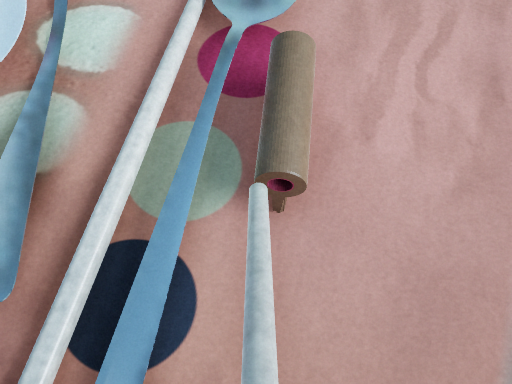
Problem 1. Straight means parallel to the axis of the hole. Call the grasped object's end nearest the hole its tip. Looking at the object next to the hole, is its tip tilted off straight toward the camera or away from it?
Its tip is tilted off away from the camera.
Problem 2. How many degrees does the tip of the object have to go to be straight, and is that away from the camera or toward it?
28.9°, toward the camera
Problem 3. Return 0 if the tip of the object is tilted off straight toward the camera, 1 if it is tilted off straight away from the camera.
1
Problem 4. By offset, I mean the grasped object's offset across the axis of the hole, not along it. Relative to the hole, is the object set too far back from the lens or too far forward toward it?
Too far forward toward the lens, 5 mm.
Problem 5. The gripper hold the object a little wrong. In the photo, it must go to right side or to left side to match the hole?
Right side
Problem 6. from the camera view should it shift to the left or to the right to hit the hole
to the right
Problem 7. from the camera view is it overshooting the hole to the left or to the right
to the left
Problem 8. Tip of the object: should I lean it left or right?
Right.
